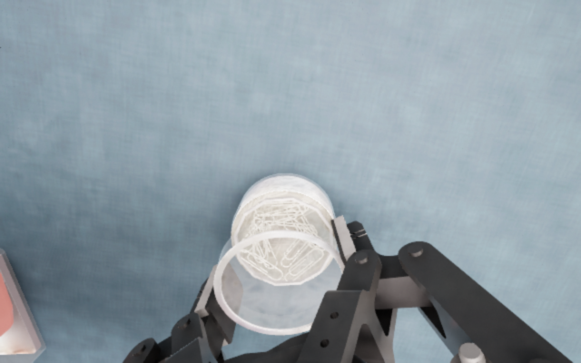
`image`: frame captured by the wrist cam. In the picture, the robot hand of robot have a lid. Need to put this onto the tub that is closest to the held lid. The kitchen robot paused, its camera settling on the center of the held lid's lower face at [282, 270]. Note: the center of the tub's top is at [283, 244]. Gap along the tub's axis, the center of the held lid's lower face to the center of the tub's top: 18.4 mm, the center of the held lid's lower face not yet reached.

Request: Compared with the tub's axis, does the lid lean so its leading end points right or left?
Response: Left
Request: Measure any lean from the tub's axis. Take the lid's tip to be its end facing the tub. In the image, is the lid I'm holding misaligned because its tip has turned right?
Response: No
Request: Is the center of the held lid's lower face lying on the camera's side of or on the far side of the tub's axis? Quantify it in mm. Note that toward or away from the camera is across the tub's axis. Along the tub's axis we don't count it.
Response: 3 mm to the far side
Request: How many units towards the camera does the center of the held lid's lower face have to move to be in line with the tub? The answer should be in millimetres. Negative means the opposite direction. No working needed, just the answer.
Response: 3
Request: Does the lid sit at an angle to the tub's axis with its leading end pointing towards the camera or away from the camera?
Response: Towards
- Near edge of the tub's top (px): [287, 197]
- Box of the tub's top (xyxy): [233, 198, 333, 285]
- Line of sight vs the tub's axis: 31 deg
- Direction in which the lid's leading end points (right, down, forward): [-0.04, -0.42, 0.91]
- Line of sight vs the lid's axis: 41 deg
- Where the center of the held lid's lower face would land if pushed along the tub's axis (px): [283, 249]
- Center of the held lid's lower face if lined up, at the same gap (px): [282, 264]
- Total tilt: 7 deg
